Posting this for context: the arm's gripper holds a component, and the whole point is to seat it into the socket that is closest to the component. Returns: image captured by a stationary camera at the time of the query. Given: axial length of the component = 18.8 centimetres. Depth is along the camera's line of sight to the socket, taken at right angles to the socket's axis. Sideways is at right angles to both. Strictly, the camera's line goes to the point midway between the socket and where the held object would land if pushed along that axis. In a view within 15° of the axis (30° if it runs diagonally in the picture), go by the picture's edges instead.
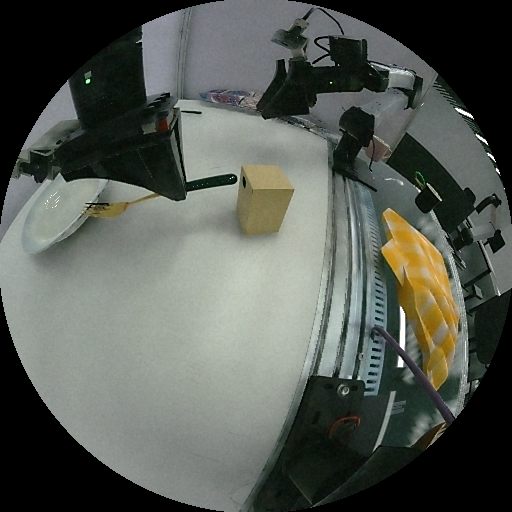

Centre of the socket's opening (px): [244, 182]
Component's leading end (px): [237, 178]
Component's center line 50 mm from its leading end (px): [190, 186]
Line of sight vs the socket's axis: 76°
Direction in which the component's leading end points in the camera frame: [0.97, -0.18, 0.15]
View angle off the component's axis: 84°
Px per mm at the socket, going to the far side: 0.2
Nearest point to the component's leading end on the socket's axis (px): [236, 182]
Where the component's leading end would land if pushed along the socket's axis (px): [244, 178]

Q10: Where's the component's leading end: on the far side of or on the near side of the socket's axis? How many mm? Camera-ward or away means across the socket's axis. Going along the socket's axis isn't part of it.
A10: Unclear from this view: probably between 15.0 mm to the near side and 3.0 mm to the far side. A closer look or another angle would help.

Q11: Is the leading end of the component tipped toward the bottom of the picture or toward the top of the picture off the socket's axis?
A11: Up

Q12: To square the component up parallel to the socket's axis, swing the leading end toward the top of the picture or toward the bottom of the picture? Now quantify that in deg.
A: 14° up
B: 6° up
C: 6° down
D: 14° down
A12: C

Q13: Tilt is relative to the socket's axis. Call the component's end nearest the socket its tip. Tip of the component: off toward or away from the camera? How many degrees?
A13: Toward, 6°
